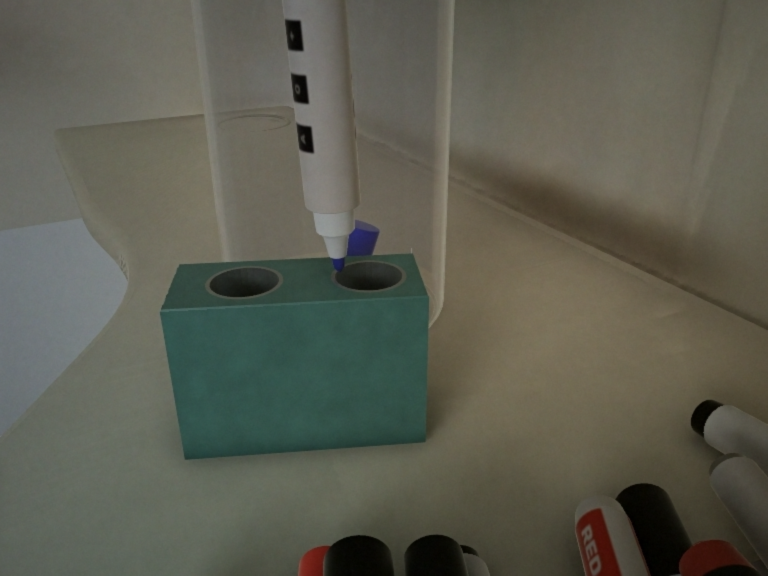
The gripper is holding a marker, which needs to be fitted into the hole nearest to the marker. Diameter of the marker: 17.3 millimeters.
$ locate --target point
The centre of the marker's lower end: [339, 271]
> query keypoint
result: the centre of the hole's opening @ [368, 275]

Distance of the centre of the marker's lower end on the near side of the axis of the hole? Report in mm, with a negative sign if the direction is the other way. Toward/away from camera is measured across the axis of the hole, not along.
-3.0
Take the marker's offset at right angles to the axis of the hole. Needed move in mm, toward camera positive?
3.0 mm
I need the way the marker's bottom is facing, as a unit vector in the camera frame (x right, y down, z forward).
[0.05, 0.88, 0.47]
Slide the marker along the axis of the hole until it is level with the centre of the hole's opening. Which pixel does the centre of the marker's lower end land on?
[339, 272]
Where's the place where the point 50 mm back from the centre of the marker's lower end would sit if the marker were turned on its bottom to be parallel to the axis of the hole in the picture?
[333, 116]
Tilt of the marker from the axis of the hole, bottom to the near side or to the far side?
far side
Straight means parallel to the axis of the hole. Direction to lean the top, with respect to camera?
Away from the camera.
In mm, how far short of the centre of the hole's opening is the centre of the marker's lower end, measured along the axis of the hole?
0.4 mm
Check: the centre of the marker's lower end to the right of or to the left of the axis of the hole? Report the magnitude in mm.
left, 9.4 mm
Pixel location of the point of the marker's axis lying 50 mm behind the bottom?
[325, 117]
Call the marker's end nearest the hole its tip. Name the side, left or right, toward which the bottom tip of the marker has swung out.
right
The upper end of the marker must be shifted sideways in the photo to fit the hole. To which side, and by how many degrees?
Right, 3°
